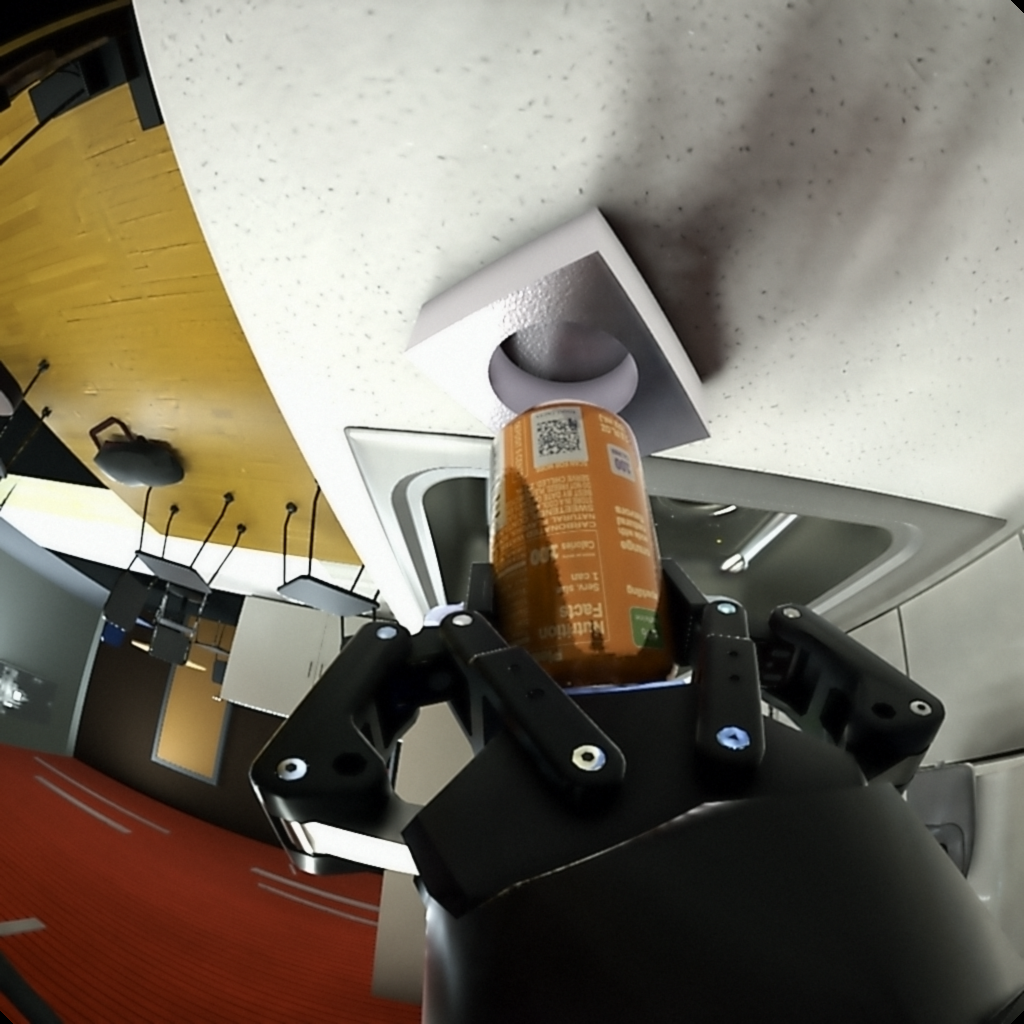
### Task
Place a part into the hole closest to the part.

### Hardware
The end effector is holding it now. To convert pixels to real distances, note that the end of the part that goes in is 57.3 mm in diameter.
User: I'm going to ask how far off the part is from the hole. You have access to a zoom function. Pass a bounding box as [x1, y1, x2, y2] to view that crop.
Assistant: [280, 170, 830, 720]
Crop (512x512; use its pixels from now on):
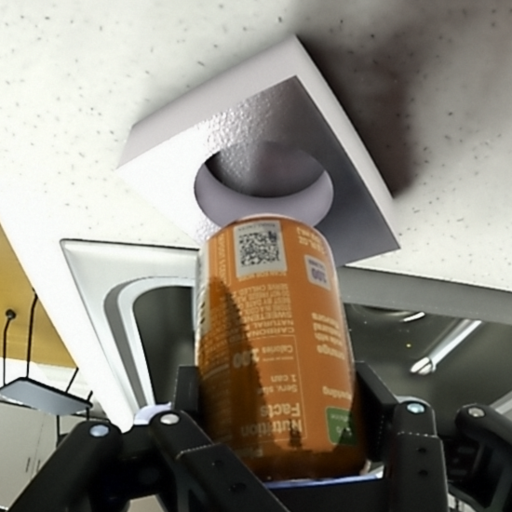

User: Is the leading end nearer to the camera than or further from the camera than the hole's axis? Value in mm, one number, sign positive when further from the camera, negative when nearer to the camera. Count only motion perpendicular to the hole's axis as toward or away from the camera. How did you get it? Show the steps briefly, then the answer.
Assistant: Leading end at (262, 250), hole at (262, 195)
Gap along the axis ≈ 21.5 mm
Pushed straight in, it lands at (264, 213)
Its miss has a component of 18.2 px further from the camera
Scale that way ≈ 1.54 px/mm
Offset = 18.2 / 1.54 = 11.8 mm
Final answer: 11.8

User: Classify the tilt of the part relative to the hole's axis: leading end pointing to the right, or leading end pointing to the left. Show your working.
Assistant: Leading end at (262, 250)
50 mm back along its center line: (273, 355)
If it were straight, that would be at (254, 357)
The difference has a component of 18.2 px to the right
At about 2.71 px/mm, that's 18.2 / 2.71 = 6.7 mm
Its tail end leans asin(6.7 / 50) = 8° that way, so its leading end points to the left
Final answer: left

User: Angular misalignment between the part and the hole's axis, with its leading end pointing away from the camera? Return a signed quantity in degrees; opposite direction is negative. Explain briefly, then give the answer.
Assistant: Leading end at (262, 250)
50 mm back along its center line: (273, 355)
If it were straight, that would be at (254, 357)
The difference has a component of 2.4 px nearer to the camera
At about 1.13 px/mm, that's 2.4 / 1.13 = 2.1 mm
Its tail end leans asin(2.1 / 50) = 2° that way, so its leading end points further from the camera
Final answer: 2

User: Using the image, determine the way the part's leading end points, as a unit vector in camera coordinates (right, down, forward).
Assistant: [-0.03, -0.85, 0.53]

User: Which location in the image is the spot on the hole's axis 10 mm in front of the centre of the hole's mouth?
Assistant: (261, 211)
